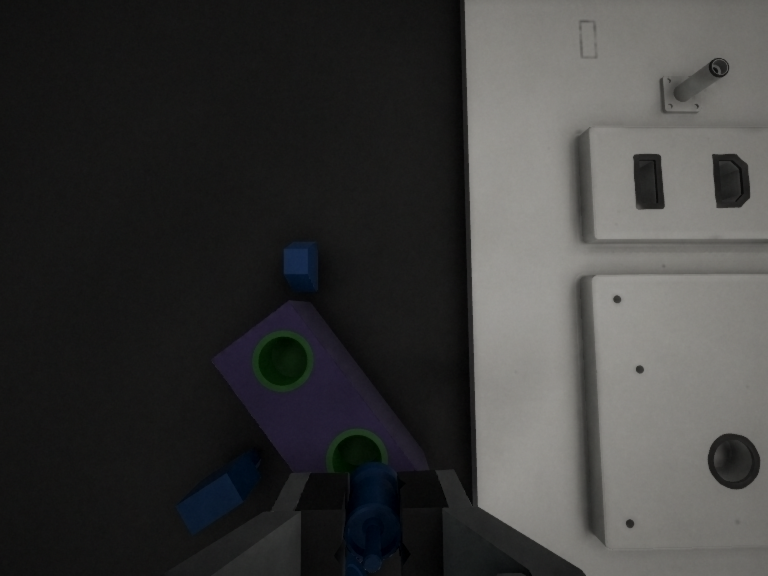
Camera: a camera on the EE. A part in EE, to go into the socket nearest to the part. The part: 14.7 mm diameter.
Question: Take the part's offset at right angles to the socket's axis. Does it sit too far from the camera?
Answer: No.

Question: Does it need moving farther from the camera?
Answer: Yes.

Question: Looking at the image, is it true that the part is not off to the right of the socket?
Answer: No

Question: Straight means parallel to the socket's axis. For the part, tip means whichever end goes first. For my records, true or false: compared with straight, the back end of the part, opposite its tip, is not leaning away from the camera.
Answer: False

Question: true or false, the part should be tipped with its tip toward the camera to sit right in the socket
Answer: false

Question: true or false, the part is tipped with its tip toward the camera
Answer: true
